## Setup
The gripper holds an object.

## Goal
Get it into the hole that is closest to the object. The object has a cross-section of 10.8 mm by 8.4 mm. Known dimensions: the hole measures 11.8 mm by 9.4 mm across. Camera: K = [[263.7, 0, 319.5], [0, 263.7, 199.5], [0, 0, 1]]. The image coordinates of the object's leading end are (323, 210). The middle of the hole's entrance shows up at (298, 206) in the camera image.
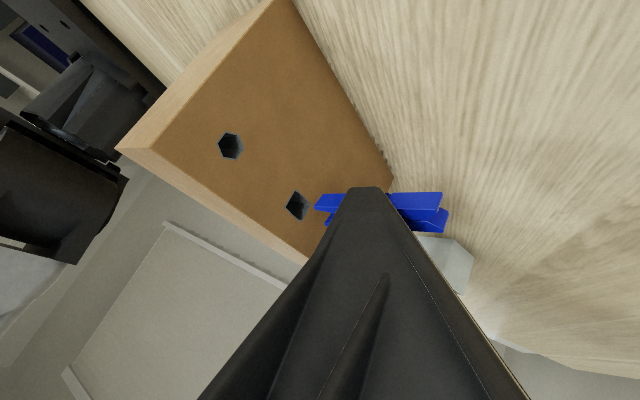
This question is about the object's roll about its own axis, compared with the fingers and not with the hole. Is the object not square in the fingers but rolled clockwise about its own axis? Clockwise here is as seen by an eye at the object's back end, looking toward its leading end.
Yes
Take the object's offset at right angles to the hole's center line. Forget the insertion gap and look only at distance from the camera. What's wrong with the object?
Too close to the camera.
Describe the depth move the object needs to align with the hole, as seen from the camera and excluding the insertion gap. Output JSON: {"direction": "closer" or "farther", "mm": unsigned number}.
{"direction": "farther", "mm": 2.6}
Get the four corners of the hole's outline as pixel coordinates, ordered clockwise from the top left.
(295, 189), (310, 204), (300, 221), (284, 208)
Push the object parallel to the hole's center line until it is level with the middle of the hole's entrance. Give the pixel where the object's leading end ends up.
(294, 203)
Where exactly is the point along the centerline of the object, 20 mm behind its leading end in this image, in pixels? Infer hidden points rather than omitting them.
(367, 210)
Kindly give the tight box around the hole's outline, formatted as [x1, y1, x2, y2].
[284, 189, 310, 221]
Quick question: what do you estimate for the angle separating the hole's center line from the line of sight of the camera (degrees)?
43
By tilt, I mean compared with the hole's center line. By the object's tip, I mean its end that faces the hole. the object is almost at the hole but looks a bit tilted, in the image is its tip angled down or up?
its tip is angled down.
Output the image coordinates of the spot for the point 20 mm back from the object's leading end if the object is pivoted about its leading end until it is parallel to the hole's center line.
(366, 218)
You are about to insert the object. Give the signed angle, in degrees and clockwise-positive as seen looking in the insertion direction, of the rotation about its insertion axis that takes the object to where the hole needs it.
-17°
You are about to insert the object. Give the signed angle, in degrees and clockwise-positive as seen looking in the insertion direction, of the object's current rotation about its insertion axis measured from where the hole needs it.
+17°
